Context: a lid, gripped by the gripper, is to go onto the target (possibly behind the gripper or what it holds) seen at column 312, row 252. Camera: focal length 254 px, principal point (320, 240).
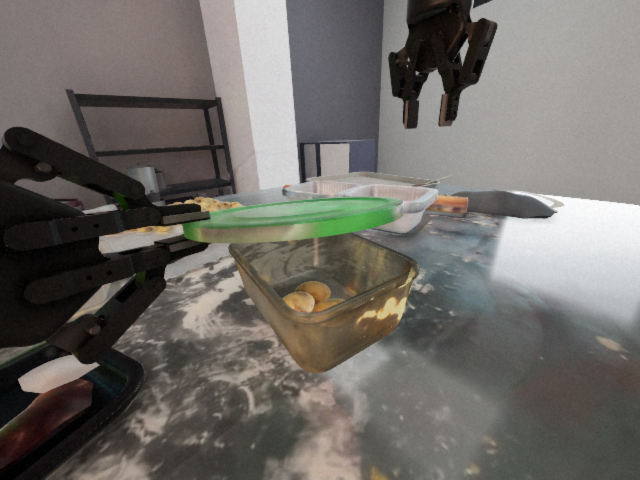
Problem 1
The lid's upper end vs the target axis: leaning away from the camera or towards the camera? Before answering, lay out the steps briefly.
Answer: If it were straight, the lid would be seen about 73° from end-on
It's seen about 82° from end-on
Its upper end leans 82 - 73 = 9° away from the camera, so its bottom points towards the camera
Answer: away

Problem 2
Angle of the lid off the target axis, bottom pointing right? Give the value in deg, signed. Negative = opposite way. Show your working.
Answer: Bottom at (297, 218)
10 mm back along its center line: (296, 207)
If it were straight, that would be at (296, 208)
The difference has a component of 0.3 px left
At about 1.05 px/mm, that's 0.3 / 1.05 = 0.3 mm
Its upper end leans asin(0.3 / 10) = 2° that way, so its bottom points right
Answer: 2

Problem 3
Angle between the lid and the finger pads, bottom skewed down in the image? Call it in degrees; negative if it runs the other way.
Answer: 90

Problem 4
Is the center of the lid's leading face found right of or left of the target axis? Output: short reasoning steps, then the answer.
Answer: Bottom at (297, 218), target at (312, 252)
Gap along the axis ≈ 35.8 mm
Pushed straight on, it lands at (299, 251)
Its miss has a component of 12.9 px left
Scale that way ≈ 0.98 px/mm
Offset = 12.9 / 0.98 = 13.2 mm
Answer: left

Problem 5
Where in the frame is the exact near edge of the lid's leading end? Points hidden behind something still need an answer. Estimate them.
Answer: (293, 240)

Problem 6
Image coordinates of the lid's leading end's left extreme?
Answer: (193, 227)
